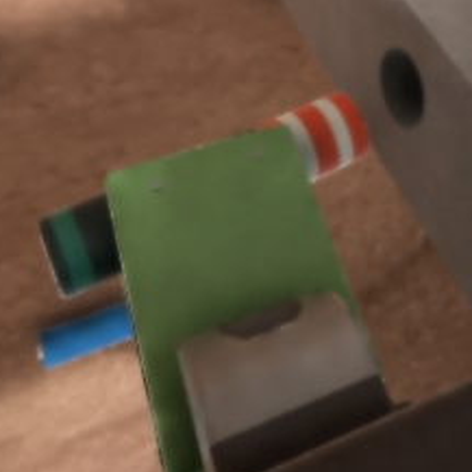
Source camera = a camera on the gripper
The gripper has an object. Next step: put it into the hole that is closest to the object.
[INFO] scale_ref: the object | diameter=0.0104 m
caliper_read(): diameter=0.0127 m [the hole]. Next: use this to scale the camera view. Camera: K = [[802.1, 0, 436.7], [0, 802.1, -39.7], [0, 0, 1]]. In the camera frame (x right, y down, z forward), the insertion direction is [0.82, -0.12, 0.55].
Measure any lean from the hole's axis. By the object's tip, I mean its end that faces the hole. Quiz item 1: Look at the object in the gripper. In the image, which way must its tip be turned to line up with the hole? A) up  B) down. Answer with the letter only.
B

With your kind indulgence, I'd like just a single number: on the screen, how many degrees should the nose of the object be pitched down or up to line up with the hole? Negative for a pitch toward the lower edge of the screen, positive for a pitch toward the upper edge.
-9°

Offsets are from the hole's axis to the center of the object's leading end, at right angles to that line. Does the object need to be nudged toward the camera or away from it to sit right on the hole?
Toward it

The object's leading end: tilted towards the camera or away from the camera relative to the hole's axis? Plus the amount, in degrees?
towards, 4°
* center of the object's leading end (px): (358, 121)
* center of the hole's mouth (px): (401, 88)
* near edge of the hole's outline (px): (422, 82)
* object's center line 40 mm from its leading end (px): (84, 244)
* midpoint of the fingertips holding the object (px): (197, 177)
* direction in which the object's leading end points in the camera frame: [0.81, -0.28, 0.52]
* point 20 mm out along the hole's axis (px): (279, 118)
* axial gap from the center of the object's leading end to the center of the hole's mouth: 6.7 mm
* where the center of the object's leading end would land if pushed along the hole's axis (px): (396, 110)
